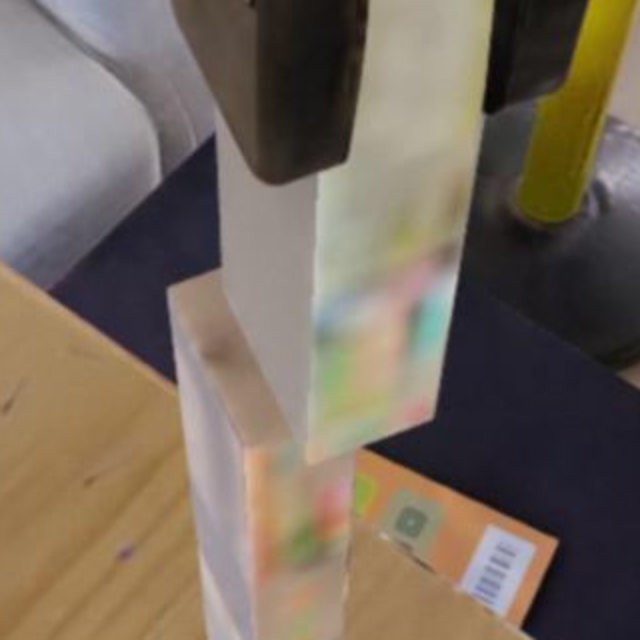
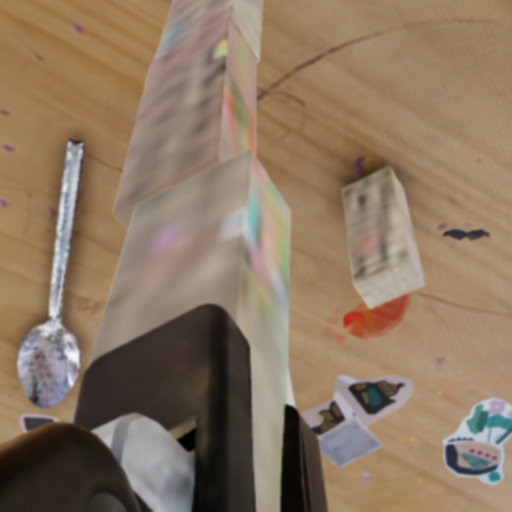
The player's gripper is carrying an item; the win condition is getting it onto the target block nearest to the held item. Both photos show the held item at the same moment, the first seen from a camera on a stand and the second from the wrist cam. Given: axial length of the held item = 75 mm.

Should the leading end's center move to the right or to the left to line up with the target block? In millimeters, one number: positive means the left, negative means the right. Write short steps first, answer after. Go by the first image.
Leading end at (325, 353), target block at (261, 343)
Gap along the axis ≈ 10.0 mm
Pushed straight on, it lands at (323, 397)
Its miss has a component of 61.9 px to the right
Scale that way ≈ 8.48 px/mm
Offset = 61.9 / 8.48 = 7.3 mm
Answer: 7.3

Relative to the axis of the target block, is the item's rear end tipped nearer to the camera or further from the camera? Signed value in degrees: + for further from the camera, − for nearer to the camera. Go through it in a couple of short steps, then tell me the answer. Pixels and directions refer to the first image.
If it were straight, the item would be seen about 31° from end-on
It's seen about 32° from end-on
Its rear end leans 32 - 31 = 1° further from the camera, so its leading end points nearer to the camera
Answer: 1

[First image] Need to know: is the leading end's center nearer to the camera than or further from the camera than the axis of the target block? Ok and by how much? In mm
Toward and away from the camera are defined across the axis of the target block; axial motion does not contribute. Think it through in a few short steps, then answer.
The first image: leading end at (325, 353), target block at (261, 343)
The second image: leading end at (212, 207), target block at (183, 214)
Let g be the gap along the axis, d the offset away from the first image's camera, and s the offset to the right in the first image
s ≈ 7.3 mm
In the first image it looks -1.2 mm out along the axis: 0.52 g + 0.85 d - 0.03 s = -1.2
In the second image it looks 5.1 mm across the axis (right is positive): -0.96 d - 0.26 s = 5.1
Solving: g = 10.0 mm, d = -7.3 mm
Answer: 7.3 mm nearer
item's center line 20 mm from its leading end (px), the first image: (330, 247)
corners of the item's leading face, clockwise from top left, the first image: (220, 289), (339, 248), (436, 420), (308, 468)
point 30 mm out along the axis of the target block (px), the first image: (258, 192)
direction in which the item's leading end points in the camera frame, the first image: [0.02, 0.60, 0.80]
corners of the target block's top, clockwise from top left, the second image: (109, 213), (216, 157), (257, 215), (152, 266)
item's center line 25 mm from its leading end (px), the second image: (200, 290)
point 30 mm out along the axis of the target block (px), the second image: (168, 309)
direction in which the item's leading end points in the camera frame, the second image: [0.13, -0.52, 0.85]
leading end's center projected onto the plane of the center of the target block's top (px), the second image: (215, 179)

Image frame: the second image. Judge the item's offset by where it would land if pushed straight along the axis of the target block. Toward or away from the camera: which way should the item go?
Away from the camera

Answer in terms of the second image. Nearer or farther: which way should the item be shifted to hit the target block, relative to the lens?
Farther

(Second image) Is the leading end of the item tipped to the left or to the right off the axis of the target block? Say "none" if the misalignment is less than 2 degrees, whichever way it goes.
none
